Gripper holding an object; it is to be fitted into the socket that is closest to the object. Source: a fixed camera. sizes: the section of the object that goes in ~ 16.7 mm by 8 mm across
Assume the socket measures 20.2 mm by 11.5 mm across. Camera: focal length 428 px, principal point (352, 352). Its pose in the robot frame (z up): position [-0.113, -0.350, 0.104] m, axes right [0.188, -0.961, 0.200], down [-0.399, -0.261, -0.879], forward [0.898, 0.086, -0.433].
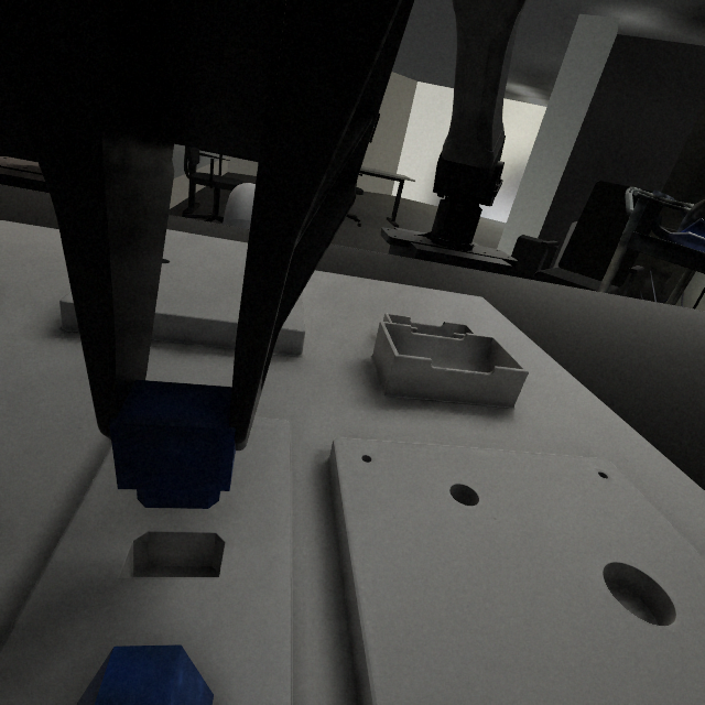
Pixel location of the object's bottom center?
(180, 493)
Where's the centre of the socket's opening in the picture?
(176, 553)
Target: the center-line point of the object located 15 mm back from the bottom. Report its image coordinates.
(180, 444)
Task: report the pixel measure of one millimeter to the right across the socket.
4.9
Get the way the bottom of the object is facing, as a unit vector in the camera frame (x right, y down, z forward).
[-0.21, 0.82, 0.53]
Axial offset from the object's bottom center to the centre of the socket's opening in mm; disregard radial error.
14.5 mm
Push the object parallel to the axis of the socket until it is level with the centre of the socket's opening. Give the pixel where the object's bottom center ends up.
(179, 539)
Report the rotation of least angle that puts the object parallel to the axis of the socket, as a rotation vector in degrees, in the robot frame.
[-2, 6, 0]
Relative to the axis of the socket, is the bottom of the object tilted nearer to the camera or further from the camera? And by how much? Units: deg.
further, 6°
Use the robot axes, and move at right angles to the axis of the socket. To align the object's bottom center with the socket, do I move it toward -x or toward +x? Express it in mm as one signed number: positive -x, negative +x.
3.5
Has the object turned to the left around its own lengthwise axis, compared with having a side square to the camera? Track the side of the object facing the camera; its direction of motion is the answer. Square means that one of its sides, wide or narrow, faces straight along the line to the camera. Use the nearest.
yes
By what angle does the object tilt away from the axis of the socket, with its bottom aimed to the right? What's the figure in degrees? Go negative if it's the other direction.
1
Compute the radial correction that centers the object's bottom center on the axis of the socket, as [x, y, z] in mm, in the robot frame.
[-3.5, -1.5, 0.0]
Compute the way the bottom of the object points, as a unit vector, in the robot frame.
[0.11, 0.03, -0.99]
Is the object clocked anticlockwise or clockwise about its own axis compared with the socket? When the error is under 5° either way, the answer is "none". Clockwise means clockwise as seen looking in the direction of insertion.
none
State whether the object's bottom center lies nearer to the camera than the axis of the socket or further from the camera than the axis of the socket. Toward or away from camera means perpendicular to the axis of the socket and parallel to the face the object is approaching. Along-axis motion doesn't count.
further
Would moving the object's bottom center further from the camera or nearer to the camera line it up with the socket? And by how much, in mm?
nearer, 3.8 mm
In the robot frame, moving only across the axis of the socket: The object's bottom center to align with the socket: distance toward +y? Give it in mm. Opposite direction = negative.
-1.5
